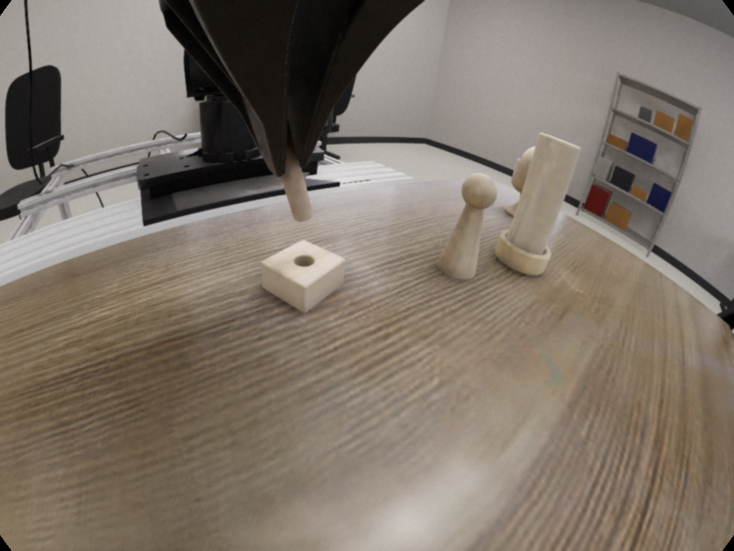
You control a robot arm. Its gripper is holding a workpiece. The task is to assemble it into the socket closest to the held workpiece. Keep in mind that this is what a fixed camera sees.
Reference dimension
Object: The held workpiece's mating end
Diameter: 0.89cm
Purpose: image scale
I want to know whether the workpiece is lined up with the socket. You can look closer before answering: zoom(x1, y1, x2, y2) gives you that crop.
zoom(210, 110, 380, 280)
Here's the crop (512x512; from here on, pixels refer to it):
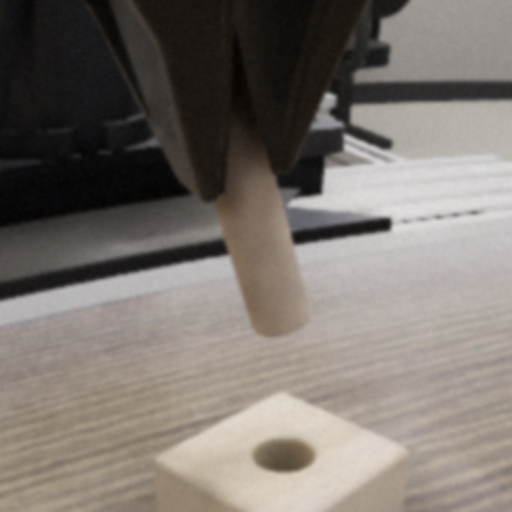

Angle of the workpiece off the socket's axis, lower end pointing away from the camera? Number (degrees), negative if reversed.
6

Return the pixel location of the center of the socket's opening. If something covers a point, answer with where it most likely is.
(283,453)

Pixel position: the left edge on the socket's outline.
(252,452)

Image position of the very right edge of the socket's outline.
(315,453)

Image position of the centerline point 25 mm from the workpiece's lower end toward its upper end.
(238,162)

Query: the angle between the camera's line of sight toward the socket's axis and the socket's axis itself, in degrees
58°

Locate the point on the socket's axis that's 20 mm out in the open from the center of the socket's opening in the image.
(286,336)

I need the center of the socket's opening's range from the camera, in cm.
14.7 cm

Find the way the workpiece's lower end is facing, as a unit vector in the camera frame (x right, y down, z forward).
[0.13, 0.73, 0.67]

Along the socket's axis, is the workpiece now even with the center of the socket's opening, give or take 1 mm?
no

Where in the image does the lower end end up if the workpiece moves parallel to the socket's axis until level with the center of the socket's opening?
(279,455)

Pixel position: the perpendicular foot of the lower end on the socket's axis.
(287,320)
